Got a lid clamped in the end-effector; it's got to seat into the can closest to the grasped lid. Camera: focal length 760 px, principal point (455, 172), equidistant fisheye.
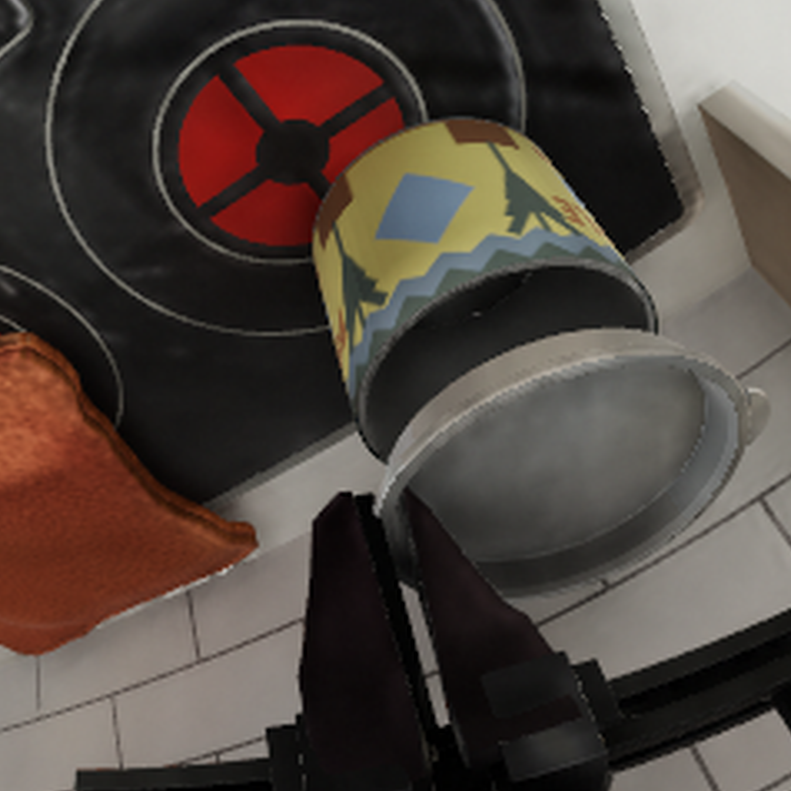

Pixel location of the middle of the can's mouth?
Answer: (514, 384)
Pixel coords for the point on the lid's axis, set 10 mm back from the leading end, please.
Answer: (574, 503)
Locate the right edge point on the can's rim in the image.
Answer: (648, 317)
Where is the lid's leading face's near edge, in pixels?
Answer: (502, 352)
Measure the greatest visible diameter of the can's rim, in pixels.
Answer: 300 px
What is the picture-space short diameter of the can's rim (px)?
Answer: 182 px
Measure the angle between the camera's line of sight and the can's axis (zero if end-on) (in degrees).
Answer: 53 degrees
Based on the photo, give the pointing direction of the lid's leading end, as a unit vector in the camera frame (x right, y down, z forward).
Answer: [-0.24, -0.47, 0.85]
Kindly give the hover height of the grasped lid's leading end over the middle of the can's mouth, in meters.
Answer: 0.0231 m
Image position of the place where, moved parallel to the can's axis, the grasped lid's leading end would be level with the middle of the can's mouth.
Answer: (507, 364)
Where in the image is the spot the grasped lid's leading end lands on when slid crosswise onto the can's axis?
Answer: (559, 476)
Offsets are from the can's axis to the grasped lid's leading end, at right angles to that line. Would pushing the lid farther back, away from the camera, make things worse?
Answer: No
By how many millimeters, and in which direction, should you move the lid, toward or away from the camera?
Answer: 6.7 mm away from the camera
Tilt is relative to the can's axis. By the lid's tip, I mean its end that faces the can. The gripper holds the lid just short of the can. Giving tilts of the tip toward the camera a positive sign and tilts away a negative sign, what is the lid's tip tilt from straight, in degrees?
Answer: -5°
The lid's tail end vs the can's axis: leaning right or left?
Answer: left
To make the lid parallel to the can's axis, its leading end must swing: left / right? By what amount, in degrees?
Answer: left, 2 degrees
